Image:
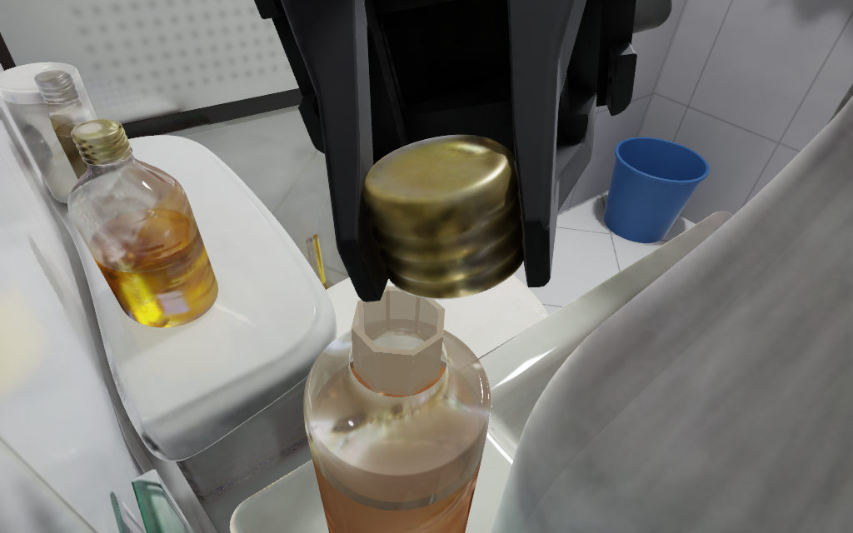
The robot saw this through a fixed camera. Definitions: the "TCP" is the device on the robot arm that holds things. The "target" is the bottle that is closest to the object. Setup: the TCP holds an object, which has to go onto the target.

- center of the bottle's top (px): (399, 318)
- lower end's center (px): (454, 252)
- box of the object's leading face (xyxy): [385, 214, 527, 299]
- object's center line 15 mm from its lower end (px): (440, 179)
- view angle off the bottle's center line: 43 degrees
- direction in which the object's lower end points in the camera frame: [0.20, 0.79, 0.58]
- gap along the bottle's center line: 21.8 mm
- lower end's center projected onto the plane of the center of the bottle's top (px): (445, 331)
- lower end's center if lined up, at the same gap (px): (401, 239)
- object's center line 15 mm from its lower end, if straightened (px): (463, 182)
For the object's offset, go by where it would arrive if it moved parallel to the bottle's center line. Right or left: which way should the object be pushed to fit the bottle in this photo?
It should be pushed to the left.
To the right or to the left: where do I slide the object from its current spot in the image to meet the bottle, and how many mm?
To the left, 10.0 mm
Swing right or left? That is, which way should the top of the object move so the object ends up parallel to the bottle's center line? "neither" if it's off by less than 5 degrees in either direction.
right
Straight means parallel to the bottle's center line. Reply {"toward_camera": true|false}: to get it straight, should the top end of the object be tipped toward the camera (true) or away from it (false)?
{"toward_camera": true}
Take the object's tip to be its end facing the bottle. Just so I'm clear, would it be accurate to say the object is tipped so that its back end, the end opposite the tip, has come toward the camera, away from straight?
No
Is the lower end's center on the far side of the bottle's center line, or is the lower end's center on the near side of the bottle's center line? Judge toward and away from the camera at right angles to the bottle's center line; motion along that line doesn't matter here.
near side
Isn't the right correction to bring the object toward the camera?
No
